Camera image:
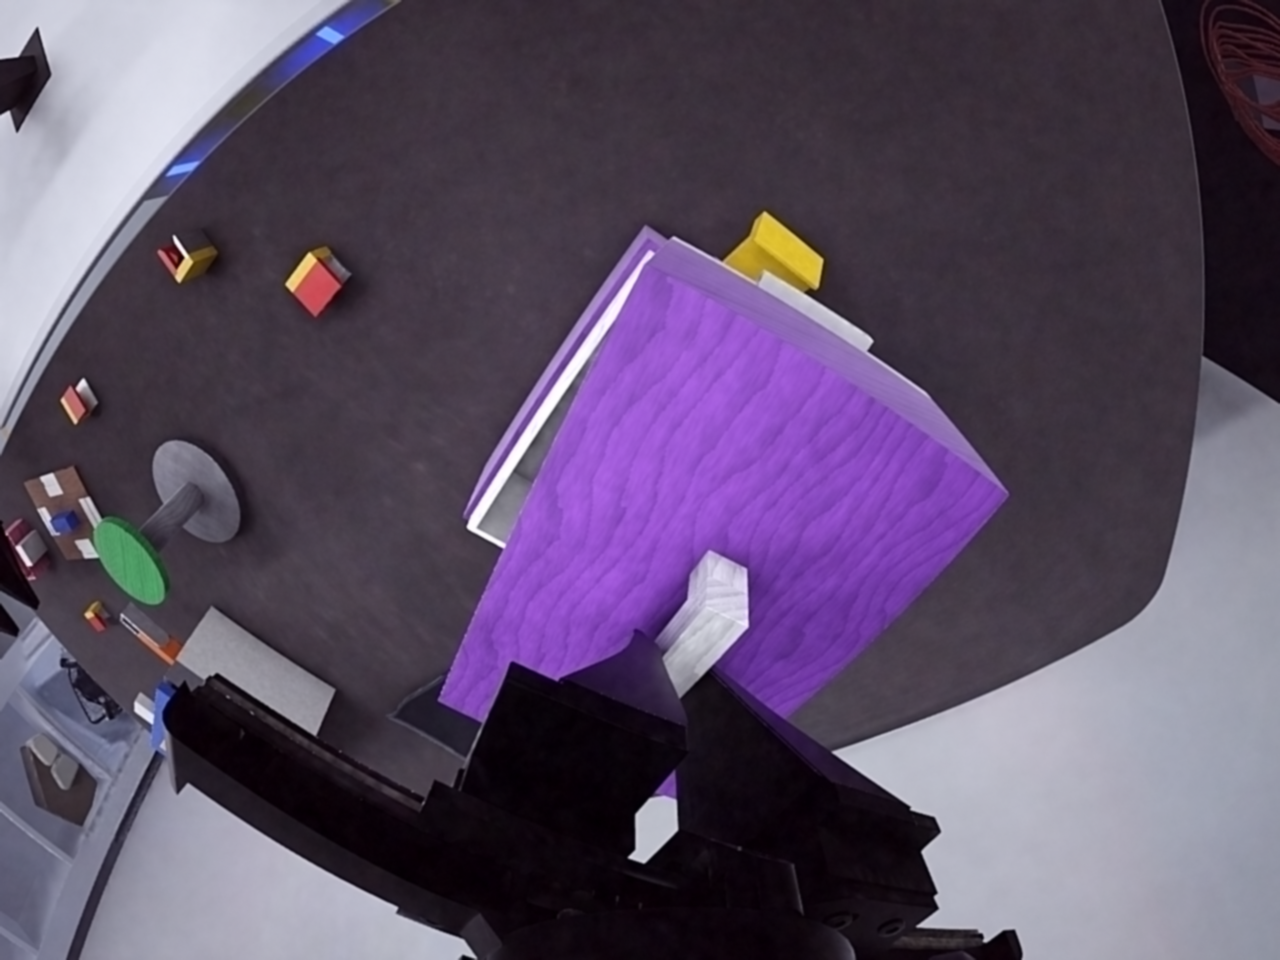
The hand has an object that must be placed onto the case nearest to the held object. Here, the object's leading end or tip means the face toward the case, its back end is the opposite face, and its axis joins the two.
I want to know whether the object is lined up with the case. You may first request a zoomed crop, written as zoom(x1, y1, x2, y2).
zoom(320, 80, 1100, 860)
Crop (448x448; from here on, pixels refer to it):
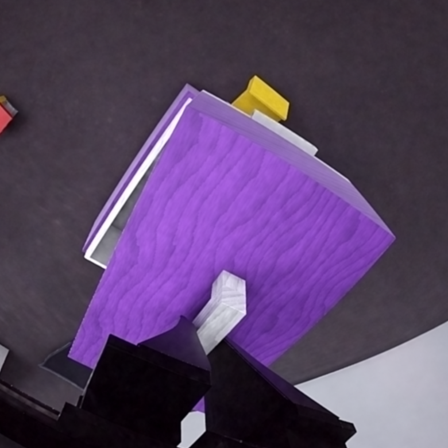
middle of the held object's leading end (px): (210, 241)
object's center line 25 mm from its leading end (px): (208, 262)
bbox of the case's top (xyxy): [84, 100, 291, 304]
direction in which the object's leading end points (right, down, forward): [0.14, -0.48, 0.86]
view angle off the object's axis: 31°
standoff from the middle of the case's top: 44 mm
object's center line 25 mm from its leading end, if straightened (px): (213, 263)

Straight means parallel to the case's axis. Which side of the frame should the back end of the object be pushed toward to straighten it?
Right

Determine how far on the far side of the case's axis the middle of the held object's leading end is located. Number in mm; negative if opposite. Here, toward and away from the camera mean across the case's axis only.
-6

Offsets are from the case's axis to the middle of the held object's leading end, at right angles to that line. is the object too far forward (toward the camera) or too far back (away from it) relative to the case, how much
too far forward, 6 mm

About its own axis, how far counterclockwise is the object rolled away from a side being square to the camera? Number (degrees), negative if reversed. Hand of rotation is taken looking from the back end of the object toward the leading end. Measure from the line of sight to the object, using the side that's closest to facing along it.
-23

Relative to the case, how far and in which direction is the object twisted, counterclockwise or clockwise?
It's twisted 8° counterclockwise.

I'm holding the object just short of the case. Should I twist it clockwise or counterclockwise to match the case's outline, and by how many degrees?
Clockwise, 8 degrees.

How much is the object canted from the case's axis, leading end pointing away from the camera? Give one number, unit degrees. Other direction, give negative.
3

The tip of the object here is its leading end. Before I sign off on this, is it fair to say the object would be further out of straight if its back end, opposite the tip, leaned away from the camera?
No
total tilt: 8°
